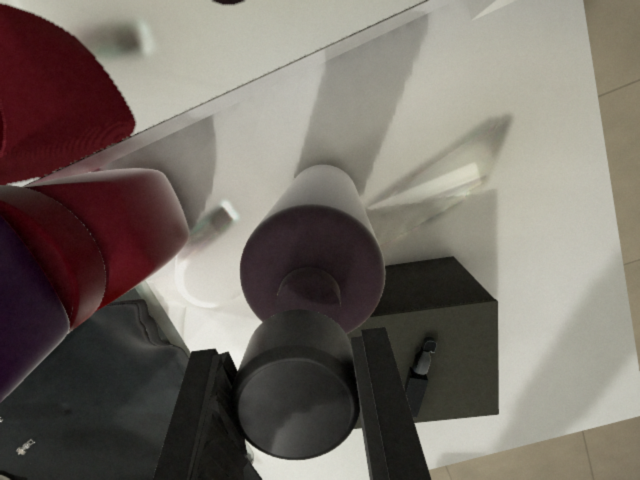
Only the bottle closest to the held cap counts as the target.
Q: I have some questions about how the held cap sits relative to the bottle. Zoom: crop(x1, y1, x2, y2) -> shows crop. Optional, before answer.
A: crop(200, 260, 420, 480)
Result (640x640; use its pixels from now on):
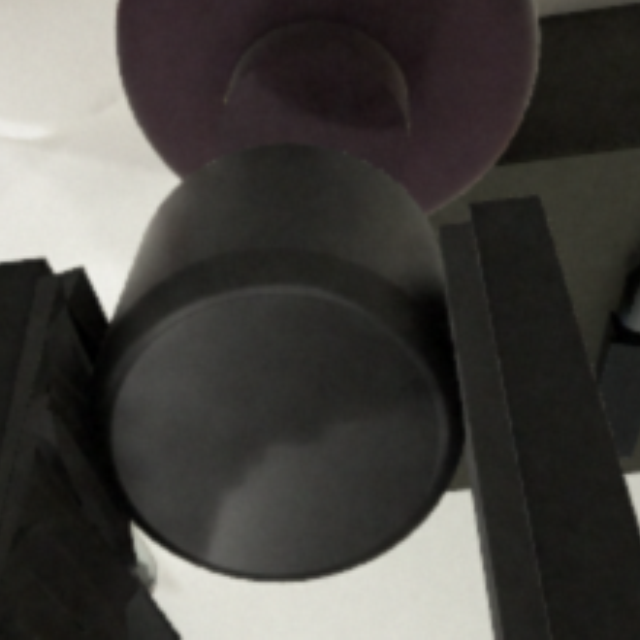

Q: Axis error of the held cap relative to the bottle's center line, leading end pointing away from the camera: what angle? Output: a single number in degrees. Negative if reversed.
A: 5

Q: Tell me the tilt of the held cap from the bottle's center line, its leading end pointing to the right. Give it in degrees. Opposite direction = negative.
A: -2

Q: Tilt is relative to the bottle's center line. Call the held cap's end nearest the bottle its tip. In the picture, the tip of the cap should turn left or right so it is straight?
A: right

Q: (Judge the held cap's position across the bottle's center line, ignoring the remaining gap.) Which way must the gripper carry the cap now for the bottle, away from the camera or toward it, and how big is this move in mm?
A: Toward the camera, 3.1 mm.

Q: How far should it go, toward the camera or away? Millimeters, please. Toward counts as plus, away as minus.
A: +3.1 mm

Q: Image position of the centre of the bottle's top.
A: (312, 142)

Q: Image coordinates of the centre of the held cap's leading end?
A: (290, 283)

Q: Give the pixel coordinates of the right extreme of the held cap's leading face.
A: (441, 301)

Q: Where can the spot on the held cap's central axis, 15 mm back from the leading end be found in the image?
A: (281, 374)

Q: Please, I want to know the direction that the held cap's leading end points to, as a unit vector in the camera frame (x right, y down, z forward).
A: [-0.01, -0.23, 0.97]

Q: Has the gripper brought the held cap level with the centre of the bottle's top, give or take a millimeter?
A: no

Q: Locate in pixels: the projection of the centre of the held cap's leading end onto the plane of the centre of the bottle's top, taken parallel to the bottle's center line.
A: (307, 162)
